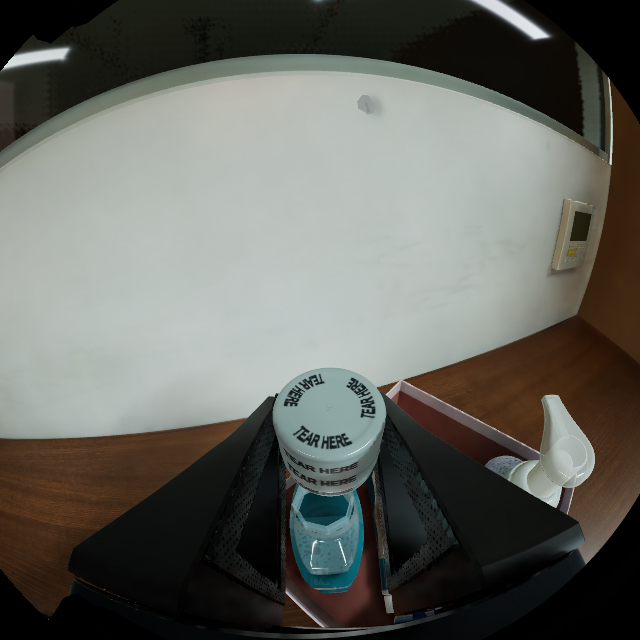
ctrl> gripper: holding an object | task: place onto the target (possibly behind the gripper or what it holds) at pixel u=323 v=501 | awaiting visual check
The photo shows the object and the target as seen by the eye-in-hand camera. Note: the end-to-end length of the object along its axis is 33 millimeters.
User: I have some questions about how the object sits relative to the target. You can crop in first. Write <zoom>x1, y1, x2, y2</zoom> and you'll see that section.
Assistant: <zoom>220, 360, 440, 580</zoom>
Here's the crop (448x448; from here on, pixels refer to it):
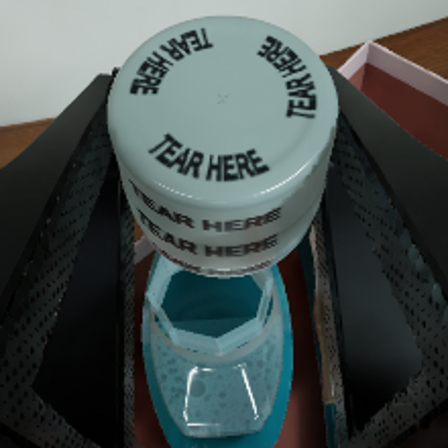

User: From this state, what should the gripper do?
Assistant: Swing the object's top 6° further from the camera, pivoting on its bottom. Shift the object 4.8 mm to the left and 7.0 mm nearer to the camera. Then push it straight on.
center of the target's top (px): [210, 287]
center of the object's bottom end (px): [225, 195]
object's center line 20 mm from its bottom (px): [223, 142]
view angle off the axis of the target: 20°
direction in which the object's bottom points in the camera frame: [0.04, 0.78, 0.62]
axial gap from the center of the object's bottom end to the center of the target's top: 28.5 mm
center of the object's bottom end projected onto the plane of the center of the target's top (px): [229, 256]
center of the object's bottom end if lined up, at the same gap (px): [201, 232]
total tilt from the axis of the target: 6°
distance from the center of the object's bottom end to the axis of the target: 8.5 mm
